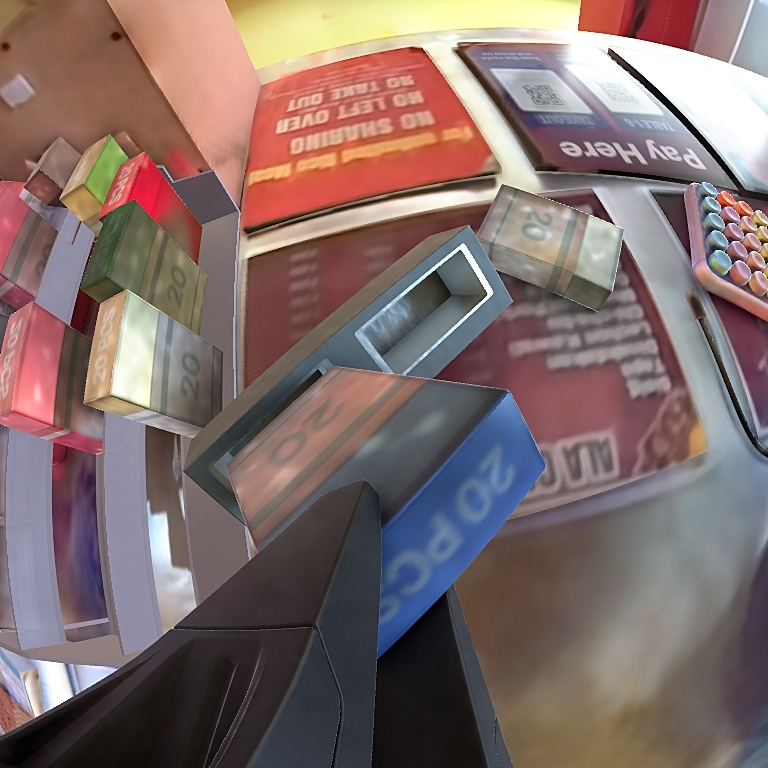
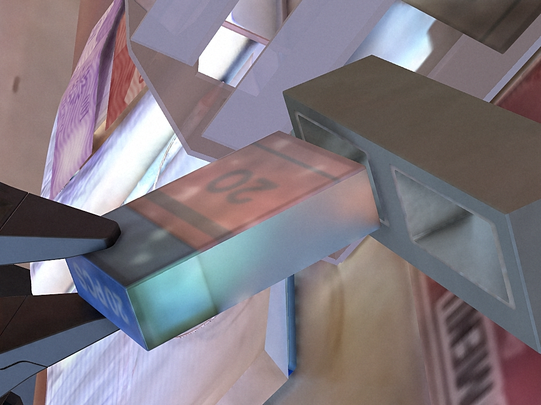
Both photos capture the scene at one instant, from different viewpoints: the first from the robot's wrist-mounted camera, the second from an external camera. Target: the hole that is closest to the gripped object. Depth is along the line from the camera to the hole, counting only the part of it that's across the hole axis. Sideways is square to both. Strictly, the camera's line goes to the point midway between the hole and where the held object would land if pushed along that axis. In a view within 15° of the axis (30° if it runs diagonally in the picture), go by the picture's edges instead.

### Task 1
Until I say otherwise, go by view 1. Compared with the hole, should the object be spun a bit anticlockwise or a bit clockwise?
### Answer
anticlockwise

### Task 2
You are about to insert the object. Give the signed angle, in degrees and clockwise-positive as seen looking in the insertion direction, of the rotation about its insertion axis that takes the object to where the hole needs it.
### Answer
-2°

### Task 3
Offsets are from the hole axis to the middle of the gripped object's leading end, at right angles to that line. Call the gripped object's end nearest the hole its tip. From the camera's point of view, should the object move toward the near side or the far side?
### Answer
Toward the far side.

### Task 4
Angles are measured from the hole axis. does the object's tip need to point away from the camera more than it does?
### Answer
no

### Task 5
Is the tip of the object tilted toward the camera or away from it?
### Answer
away

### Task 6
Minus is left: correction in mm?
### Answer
-4.2 mm

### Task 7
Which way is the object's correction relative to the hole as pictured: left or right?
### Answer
Left

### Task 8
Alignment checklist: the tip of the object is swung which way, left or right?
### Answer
left
